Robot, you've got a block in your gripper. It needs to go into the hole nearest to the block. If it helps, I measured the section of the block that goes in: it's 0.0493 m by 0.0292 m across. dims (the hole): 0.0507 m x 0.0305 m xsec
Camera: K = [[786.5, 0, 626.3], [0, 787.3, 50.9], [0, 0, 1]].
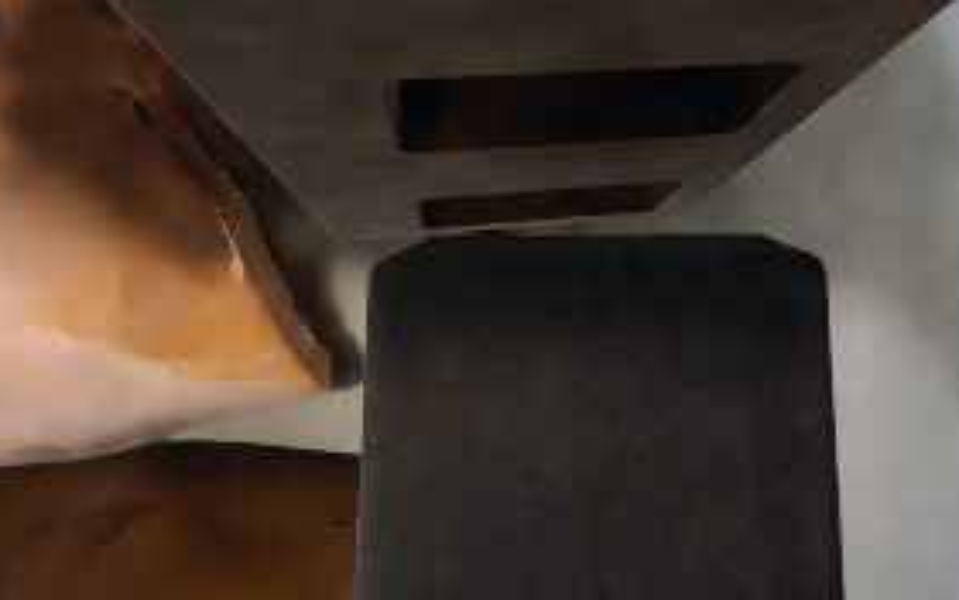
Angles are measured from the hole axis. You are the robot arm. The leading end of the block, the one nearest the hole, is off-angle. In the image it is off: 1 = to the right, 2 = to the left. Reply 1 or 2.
1

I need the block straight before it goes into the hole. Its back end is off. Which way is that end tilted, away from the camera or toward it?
Away from the camera.

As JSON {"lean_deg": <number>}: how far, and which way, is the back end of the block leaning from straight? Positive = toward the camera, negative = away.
{"lean_deg": -13}

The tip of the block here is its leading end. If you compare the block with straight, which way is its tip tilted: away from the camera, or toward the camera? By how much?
Toward the camera, 13 degrees
